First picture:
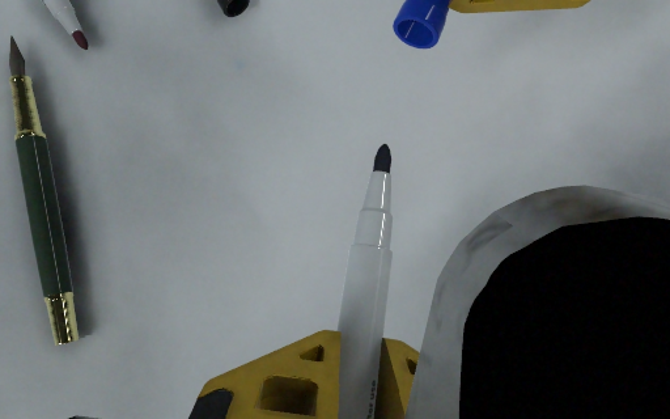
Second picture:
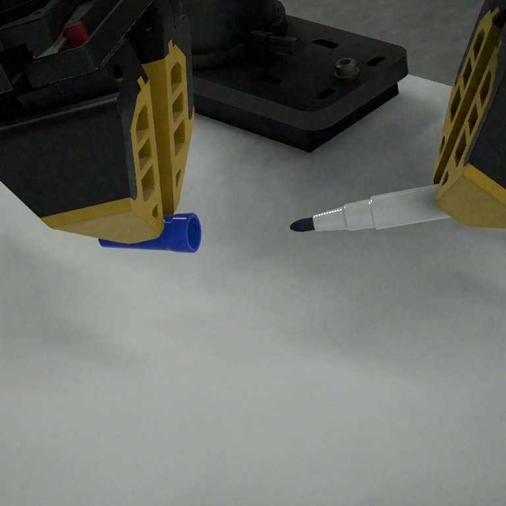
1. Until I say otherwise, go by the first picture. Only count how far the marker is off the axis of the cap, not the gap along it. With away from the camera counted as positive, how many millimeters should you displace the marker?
-1.4 mm

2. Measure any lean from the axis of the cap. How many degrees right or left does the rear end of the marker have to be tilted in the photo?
15.5° left.

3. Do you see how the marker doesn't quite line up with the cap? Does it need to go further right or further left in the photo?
It needs to go further left.

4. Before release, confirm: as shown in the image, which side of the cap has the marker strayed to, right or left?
Right
